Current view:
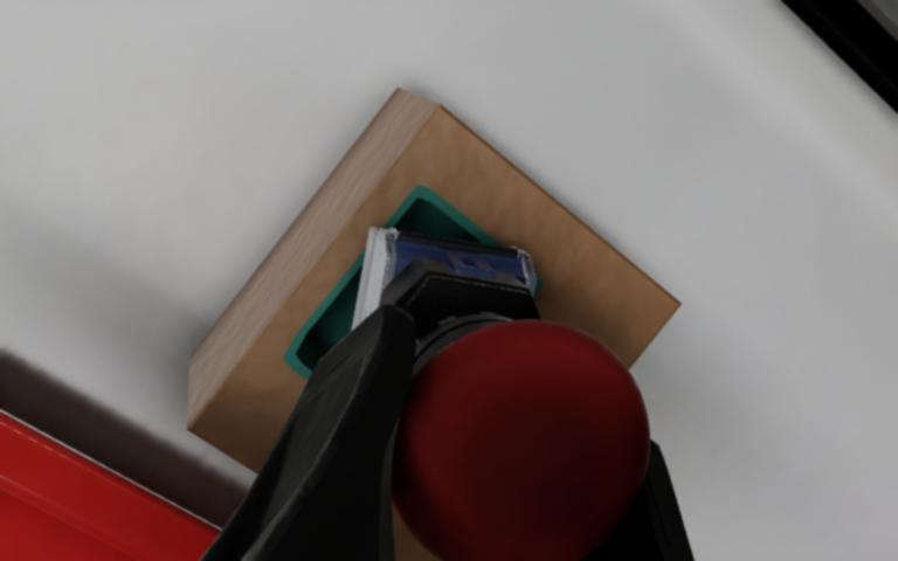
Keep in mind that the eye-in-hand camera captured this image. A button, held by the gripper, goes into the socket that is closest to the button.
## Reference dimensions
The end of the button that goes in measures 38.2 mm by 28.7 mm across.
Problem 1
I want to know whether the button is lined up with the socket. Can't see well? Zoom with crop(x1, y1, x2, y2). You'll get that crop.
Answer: crop(180, 20, 700, 540)
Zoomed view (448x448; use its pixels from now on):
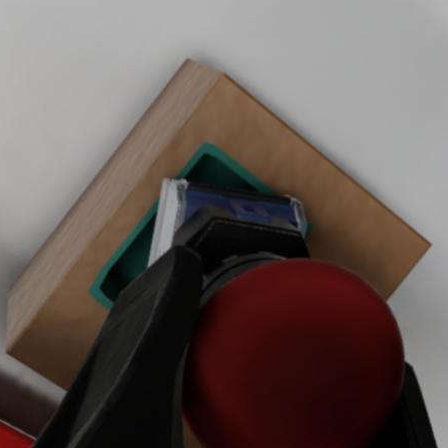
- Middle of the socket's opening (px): [202, 258]
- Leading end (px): [209, 254]
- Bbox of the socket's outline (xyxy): [94, 148, 306, 361]
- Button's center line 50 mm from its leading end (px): [263, 329]
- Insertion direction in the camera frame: [-0.22, -0.24, 0.95]
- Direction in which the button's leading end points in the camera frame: [-0.22, -0.24, 0.95]
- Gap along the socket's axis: 2.5 mm
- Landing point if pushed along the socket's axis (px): [207, 252]
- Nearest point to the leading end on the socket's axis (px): [204, 261]

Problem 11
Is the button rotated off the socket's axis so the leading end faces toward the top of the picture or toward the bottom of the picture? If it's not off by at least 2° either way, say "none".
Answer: none

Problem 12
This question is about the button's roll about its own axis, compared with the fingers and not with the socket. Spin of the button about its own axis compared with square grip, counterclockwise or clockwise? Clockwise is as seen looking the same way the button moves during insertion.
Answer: Counterclockwise

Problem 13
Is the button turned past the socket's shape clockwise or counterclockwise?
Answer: counterclockwise

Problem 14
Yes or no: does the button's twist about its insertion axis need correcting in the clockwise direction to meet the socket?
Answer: Yes

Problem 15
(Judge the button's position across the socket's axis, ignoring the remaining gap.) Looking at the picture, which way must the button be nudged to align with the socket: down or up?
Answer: Down

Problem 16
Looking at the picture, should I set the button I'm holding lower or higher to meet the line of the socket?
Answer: lower
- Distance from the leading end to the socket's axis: 1.9 mm
